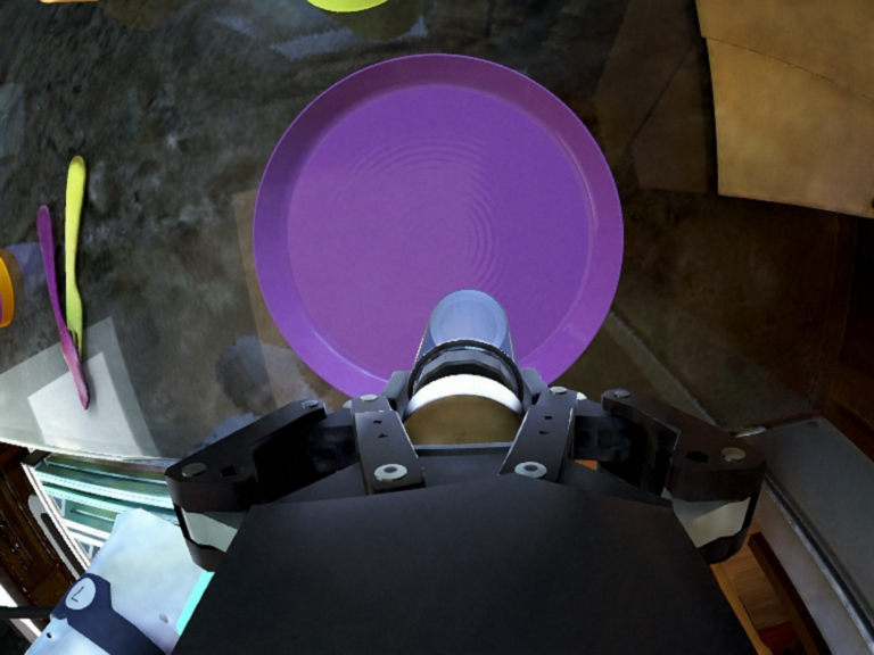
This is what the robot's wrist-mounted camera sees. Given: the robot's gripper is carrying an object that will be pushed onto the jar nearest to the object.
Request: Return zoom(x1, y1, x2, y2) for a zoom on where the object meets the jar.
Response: zoom(370, 330, 550, 510)
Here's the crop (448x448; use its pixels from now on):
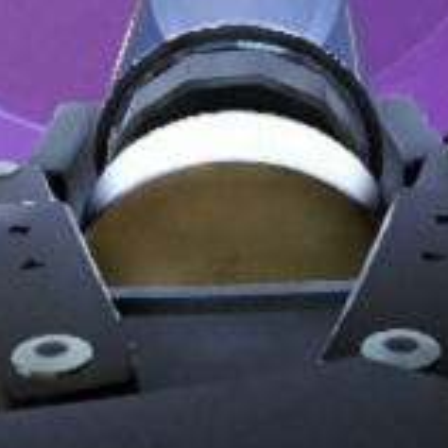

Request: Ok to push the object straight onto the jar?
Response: No. Move the object 6 mm to the near side. Then guide it straight on.
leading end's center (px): (235, 253)
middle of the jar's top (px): (236, 195)
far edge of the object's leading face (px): (230, 375)
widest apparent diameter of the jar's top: 264 px
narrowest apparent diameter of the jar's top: 228 px
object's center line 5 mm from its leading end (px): (235, 273)
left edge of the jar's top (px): (104, 189)
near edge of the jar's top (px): (241, 73)
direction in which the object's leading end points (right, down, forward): [0.06, -0.33, 0.94]

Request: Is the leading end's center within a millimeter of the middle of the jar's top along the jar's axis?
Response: no
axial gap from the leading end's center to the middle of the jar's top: 6 mm
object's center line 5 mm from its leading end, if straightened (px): (235, 273)
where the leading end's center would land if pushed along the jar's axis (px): (236, 229)
